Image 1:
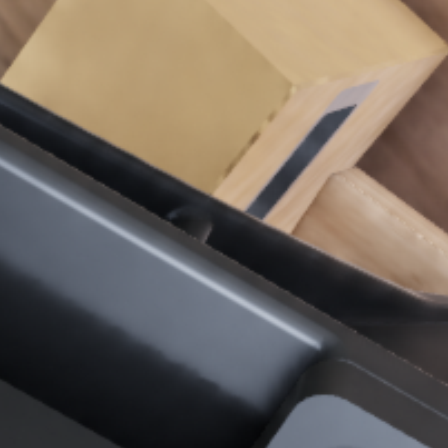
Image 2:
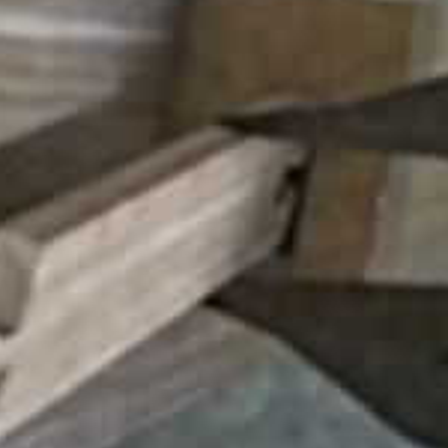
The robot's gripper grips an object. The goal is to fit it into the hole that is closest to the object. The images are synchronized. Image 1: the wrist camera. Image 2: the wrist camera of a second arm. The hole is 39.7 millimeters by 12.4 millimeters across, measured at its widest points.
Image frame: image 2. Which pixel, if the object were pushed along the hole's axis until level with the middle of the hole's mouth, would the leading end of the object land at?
(290, 163)
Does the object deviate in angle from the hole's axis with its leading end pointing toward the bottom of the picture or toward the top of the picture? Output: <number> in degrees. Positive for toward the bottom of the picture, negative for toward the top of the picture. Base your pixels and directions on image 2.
-5
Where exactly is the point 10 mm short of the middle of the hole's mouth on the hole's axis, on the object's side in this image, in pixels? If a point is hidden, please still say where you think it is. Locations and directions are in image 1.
(310, 251)
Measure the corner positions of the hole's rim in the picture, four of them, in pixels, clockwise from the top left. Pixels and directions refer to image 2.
(274, 109), (320, 116), (290, 266), (243, 259)
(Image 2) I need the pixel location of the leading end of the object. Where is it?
(281, 166)
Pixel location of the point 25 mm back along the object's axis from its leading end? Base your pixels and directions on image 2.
(245, 187)
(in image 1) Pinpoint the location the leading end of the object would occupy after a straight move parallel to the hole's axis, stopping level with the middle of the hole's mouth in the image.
(236, 235)
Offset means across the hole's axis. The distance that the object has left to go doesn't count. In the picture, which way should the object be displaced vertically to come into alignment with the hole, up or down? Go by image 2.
Down
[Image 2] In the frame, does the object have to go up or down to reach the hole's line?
It has to go down in the frame.
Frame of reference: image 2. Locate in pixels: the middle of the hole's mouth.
(282, 187)
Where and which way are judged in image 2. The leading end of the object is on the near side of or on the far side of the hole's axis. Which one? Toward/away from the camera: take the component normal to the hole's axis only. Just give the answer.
near side
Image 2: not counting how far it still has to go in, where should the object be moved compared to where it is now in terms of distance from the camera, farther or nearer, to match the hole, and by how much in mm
farther, 3.6 mm
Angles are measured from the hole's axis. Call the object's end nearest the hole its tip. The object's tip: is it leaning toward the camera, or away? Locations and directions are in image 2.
toward
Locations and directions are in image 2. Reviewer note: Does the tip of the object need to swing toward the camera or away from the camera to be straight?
The tip needs to swing 5° away from the camera.
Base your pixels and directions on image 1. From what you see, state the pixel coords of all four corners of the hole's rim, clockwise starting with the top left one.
(325, 113), (358, 103), (207, 285), (168, 305)
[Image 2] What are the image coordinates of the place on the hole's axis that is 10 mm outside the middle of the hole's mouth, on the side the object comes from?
(270, 191)
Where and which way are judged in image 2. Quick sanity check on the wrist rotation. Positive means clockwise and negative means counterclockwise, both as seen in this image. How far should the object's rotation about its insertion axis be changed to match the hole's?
-7°
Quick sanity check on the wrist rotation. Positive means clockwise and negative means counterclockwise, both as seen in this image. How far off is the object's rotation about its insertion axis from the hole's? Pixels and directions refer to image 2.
7°
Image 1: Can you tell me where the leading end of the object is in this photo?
(271, 271)
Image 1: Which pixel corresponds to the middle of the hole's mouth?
(263, 204)
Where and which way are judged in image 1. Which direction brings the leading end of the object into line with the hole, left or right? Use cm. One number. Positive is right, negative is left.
0.61
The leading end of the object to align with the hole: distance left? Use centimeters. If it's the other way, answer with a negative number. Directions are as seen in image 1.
-0.61
